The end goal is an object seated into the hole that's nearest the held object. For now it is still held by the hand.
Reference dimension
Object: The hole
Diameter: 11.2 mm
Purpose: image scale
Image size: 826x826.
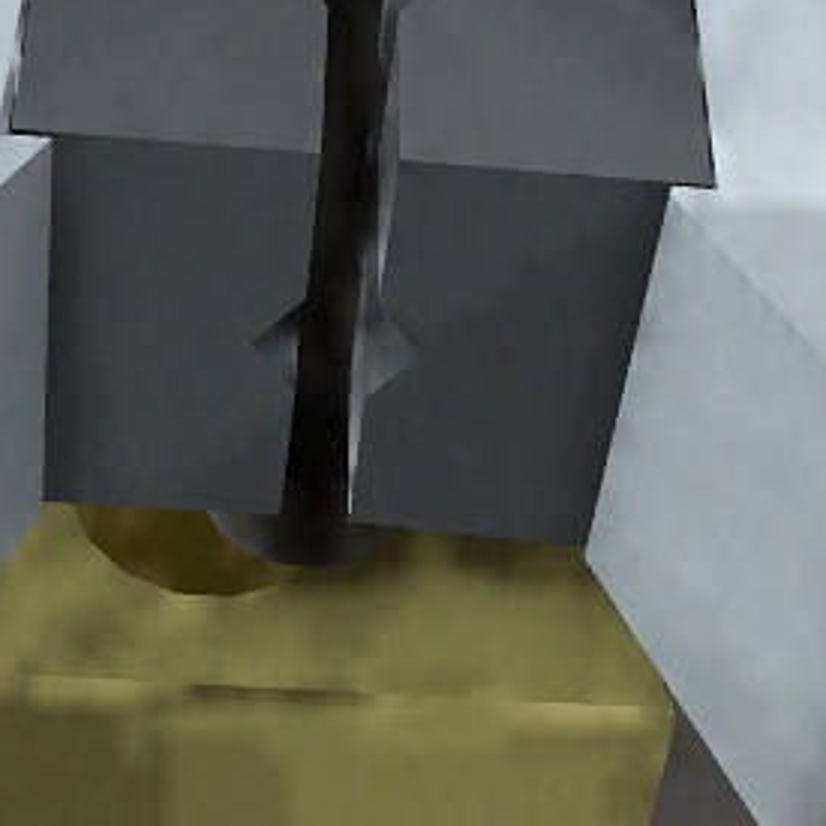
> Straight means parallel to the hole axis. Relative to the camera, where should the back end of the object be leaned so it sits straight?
Toward the camera
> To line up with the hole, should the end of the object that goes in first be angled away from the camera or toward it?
away
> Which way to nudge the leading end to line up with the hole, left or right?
left
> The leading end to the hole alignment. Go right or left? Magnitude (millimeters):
left, 3.8 mm
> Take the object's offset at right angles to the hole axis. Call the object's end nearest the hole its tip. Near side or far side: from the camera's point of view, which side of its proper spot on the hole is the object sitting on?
Near side
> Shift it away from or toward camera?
Away
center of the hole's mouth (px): [207, 484]
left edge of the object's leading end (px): [202, 488]
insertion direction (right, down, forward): [-0.06, 0.80, 0.59]
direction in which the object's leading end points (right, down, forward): [-0.07, 0.88, 0.47]
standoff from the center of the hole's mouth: 3.6 mm
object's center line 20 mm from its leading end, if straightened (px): [345, 121]
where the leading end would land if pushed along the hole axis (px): [293, 558]
